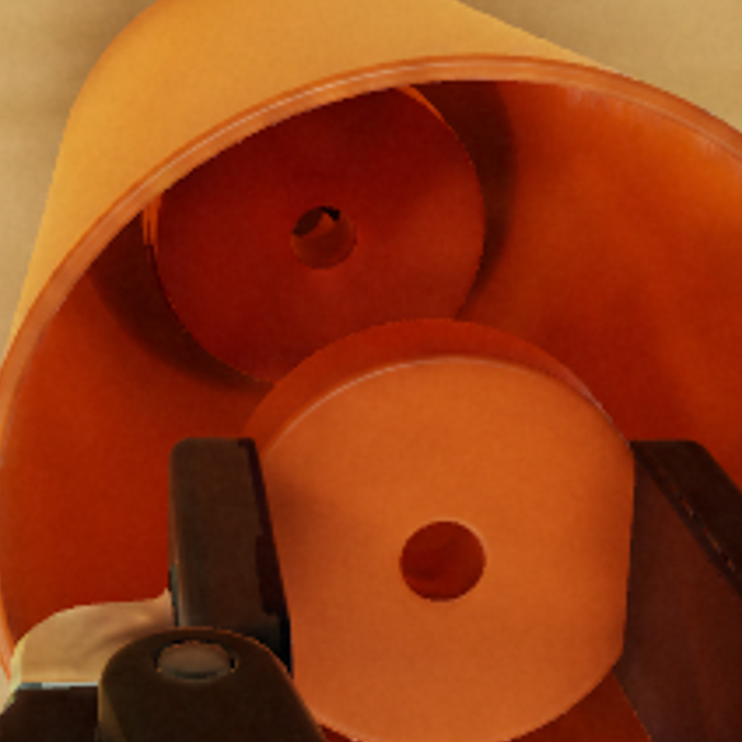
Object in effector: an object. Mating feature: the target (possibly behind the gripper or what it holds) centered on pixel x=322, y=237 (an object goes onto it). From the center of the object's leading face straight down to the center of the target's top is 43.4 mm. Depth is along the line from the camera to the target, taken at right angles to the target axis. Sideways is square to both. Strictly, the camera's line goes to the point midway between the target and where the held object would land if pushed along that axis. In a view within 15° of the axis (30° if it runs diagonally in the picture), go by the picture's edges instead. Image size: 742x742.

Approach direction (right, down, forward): [-0.08, -0.28, 0.96]
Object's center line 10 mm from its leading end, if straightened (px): (448, 568)
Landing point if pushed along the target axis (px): (338, 321)
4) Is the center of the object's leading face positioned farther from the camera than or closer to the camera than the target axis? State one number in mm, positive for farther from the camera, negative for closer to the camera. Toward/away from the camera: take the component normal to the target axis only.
10.1
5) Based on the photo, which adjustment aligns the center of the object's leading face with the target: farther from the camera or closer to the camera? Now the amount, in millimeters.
Closer, 10.1 mm
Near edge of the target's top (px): (256, 91)
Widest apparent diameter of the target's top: 334 px
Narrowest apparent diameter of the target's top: 307 px
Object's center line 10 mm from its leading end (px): (443, 560)
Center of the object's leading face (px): (422, 511)
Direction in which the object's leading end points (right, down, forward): [-0.03, -0.20, 0.98]
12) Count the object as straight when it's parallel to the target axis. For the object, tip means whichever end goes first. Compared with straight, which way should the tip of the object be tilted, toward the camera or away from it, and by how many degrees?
Toward the camera, 5°
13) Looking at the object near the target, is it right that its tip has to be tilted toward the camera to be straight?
Yes
